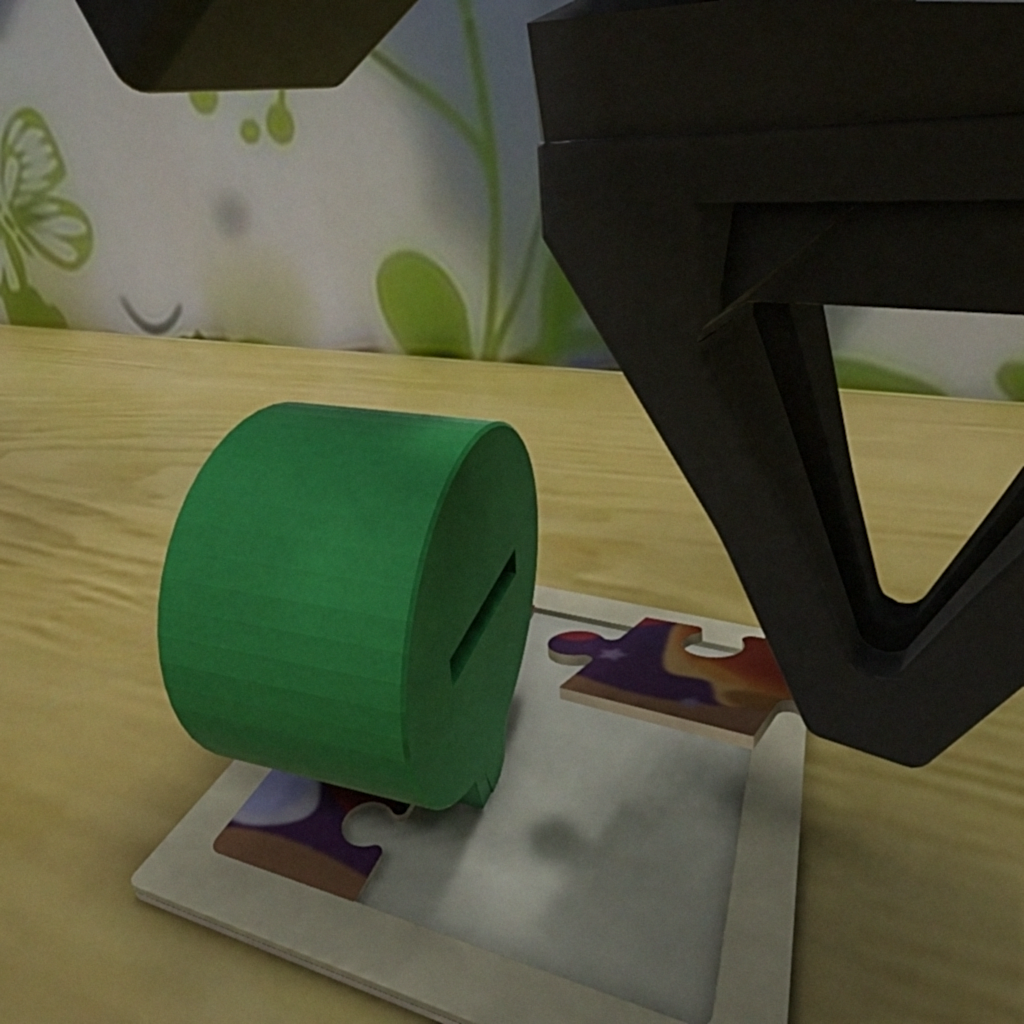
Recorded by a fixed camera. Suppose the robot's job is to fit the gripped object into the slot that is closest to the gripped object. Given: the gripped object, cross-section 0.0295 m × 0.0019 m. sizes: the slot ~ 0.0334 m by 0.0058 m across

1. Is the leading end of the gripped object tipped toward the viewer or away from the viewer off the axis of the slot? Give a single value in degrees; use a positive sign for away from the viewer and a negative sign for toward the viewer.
19
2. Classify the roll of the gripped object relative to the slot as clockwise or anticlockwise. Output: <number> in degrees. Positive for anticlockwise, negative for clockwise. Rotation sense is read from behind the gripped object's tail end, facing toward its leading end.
-13
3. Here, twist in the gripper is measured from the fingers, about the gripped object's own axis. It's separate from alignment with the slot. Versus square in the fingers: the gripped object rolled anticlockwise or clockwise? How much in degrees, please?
11° clockwise
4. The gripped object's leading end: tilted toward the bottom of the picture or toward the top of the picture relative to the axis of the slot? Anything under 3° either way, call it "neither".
neither
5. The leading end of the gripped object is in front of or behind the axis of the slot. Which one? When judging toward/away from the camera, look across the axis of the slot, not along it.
behind
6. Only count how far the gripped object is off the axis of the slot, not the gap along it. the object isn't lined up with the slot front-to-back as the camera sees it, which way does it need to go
forward, toward the camera
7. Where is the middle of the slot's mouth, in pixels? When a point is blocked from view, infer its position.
(486, 611)
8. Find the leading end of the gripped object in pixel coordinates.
(552, 642)
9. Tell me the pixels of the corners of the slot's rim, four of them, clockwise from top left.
(515, 547), (516, 573), (452, 689), (449, 660)
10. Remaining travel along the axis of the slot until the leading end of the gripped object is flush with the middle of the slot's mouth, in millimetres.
11.6 mm
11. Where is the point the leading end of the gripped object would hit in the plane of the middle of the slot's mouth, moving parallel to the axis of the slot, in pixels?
(488, 631)
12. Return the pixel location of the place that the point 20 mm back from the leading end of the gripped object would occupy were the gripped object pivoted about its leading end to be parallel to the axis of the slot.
(669, 663)
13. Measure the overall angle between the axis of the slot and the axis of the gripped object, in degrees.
19
